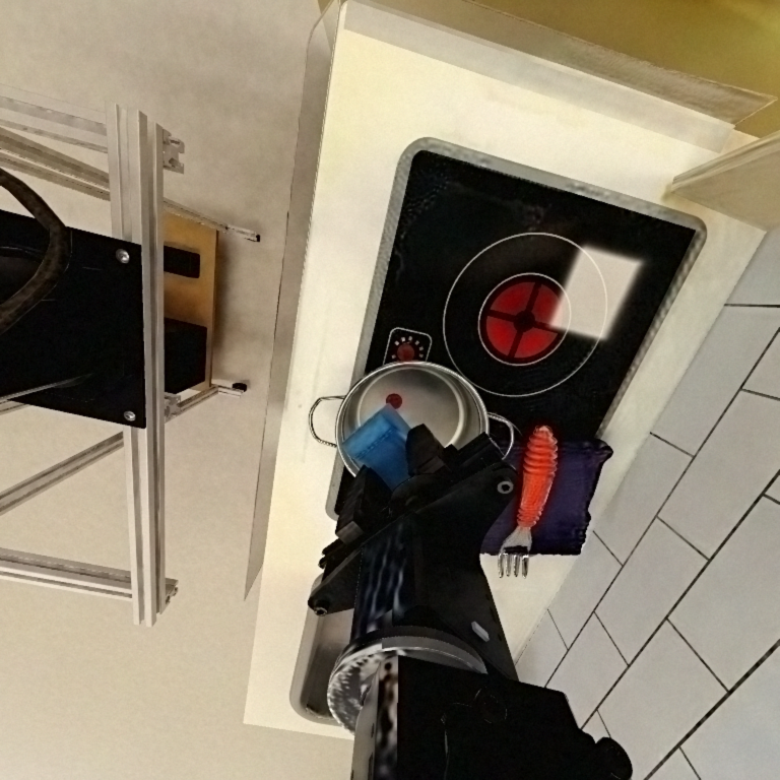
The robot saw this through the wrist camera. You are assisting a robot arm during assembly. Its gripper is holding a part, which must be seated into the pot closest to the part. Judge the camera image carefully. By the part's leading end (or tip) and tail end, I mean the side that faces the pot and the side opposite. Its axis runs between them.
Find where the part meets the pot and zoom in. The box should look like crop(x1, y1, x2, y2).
crop(270, 250, 590, 570)
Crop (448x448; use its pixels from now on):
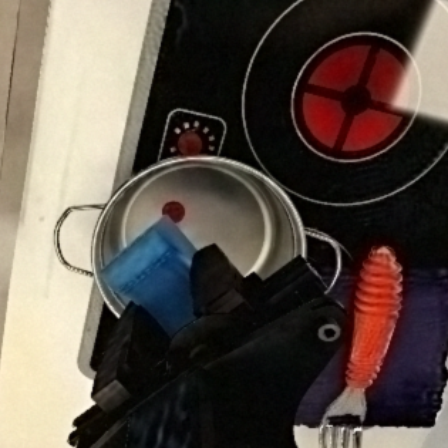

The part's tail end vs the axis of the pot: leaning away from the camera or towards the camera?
towards

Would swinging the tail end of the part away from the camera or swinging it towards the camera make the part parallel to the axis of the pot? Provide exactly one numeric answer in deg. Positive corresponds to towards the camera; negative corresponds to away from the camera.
-11.1

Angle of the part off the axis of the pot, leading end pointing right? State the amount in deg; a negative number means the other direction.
7.7

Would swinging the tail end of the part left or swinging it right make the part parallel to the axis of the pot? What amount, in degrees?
right, 7.7 deg

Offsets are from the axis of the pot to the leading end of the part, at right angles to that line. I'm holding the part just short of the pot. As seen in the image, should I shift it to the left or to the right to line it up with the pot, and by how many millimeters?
To the right, 6.2 mm

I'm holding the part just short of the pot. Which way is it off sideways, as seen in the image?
Left.

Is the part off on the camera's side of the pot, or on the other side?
the other side

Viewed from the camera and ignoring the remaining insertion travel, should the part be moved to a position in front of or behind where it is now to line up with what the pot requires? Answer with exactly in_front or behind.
in_front
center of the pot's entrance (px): (198, 260)
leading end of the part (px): (187, 287)
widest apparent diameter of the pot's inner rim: 206 px
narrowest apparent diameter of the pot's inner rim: 184 px
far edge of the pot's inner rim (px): (206, 346)
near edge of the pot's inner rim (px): (189, 160)
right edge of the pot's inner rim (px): (302, 251)
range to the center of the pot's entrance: 19.0 cm
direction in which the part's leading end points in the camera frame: [0.16, -0.14, 0.98]
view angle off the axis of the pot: 27.4 deg
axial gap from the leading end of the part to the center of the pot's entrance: 12.4 mm
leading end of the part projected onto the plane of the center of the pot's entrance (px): (186, 273)
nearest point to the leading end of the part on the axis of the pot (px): (200, 273)
